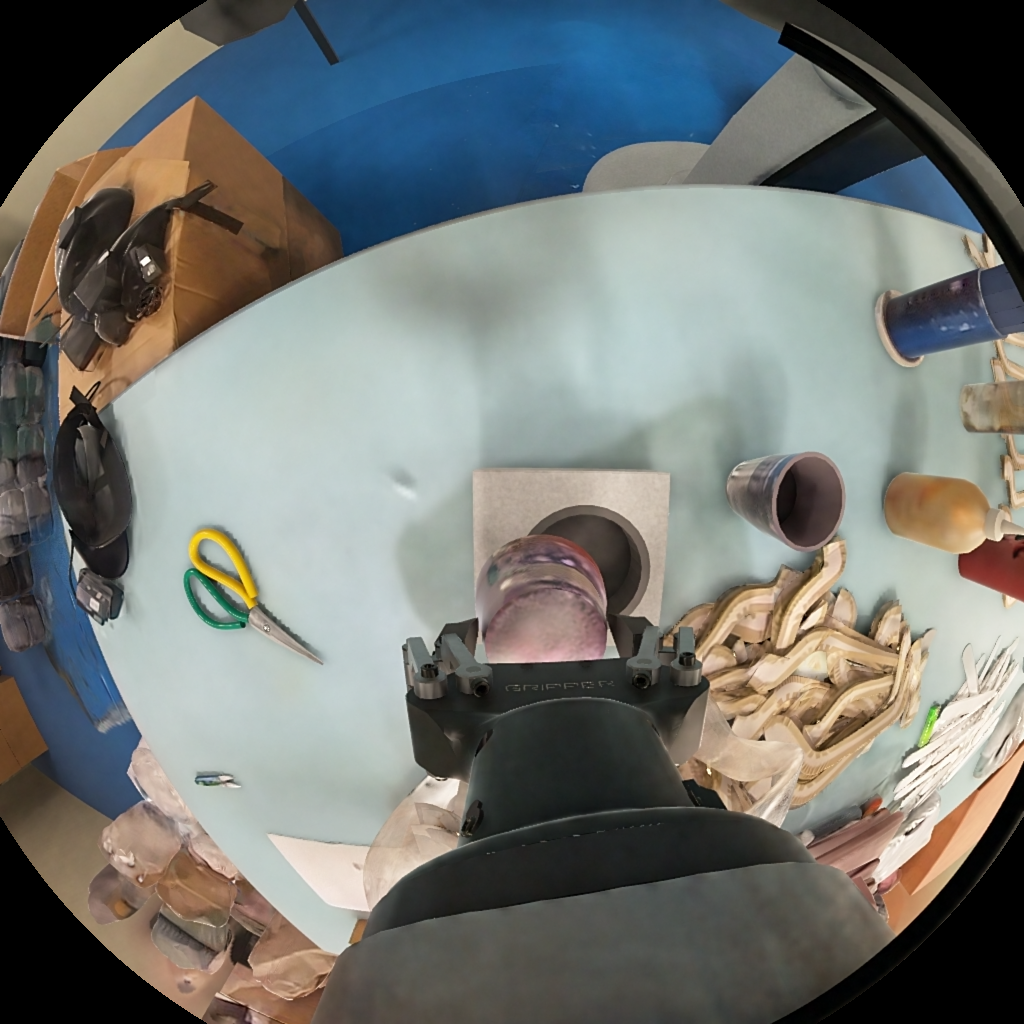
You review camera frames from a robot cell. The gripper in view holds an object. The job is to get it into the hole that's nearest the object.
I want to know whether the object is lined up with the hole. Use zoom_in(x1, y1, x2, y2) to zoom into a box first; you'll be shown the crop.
zoom_in(330, 420, 680, 770)
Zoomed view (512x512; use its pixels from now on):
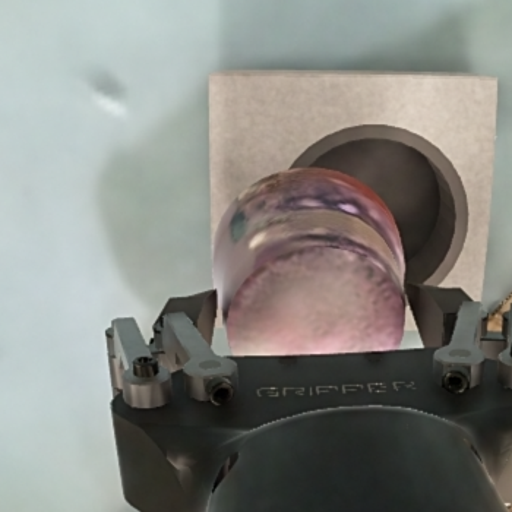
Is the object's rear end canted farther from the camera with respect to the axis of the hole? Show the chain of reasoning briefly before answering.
Leading end at [306, 259]
50 mm back along its center line: [314, 314]
If it were straight, that would be at [306, 307]
The difference has a component of 8.3 px farther from the camera
At about 2.52 px/mm, that's 8.3 / 2.52 = 3.3 mm
Its rear end leans asin(3.3 / 50) = 4° that way, so its leading end points closer to the camera
Answer: yes
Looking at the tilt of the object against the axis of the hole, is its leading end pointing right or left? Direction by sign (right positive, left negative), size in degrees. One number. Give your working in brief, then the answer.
Leading end at [306, 259]
50 mm back along its center line: [314, 314]
If it were straight, that would be at [306, 307]
The difference has a component of 6.2 px right
At about 2.81 px/mm, that's 6.2 / 2.81 = 2.2 mm
Its rear end leans asin(2.2 / 50) = 3° that way, so its leading end points left
Answer: -3
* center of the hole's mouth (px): [371, 224]
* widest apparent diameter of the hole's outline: 172 px
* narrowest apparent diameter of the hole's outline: 162 px
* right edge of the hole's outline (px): [455, 207]
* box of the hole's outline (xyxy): [284, 138, 456, 303]
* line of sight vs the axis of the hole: 18°
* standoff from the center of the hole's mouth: 35.0 mm
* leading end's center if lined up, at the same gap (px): [380, 247]
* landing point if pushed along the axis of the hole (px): [306, 234]
